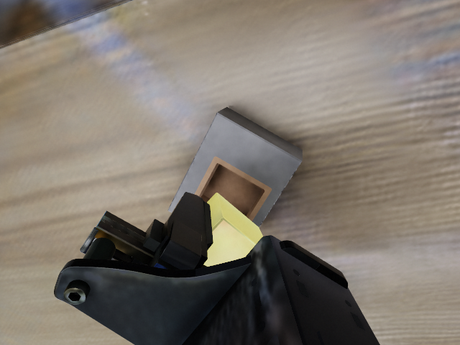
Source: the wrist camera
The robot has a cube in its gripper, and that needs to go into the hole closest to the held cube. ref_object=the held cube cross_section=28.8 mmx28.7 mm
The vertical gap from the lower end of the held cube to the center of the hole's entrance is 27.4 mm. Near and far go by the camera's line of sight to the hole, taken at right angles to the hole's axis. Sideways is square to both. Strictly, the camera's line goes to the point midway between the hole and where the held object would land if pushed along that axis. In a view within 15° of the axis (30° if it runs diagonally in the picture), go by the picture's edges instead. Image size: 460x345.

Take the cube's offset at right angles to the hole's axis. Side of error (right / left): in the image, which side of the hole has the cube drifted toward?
Right
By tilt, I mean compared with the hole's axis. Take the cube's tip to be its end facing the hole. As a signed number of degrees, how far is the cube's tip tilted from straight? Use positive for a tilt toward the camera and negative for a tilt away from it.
-10.6°
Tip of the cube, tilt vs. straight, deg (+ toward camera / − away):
-10.6°
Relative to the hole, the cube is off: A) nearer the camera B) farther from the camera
B
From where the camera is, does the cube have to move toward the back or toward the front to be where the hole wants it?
front
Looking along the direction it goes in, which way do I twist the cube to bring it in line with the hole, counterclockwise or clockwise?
Twist it 15.0° counterclockwise.
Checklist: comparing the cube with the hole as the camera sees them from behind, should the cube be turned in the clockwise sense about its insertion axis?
No
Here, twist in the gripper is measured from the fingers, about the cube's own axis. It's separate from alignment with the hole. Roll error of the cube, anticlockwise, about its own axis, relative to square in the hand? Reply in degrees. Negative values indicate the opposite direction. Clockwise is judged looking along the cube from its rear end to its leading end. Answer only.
-7.8
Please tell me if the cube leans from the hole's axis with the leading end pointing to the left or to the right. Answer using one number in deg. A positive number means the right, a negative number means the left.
-15.5
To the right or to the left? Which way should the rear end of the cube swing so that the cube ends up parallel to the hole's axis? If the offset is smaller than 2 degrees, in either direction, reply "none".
left
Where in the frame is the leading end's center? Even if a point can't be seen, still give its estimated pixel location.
x=218, y=231
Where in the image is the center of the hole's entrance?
x=228, y=198
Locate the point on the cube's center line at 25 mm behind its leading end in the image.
x=223, y=256
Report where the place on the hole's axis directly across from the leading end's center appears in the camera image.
x=216, y=219
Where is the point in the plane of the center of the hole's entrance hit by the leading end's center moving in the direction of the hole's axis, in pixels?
x=229, y=208
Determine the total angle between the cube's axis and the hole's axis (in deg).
18.7 degrees
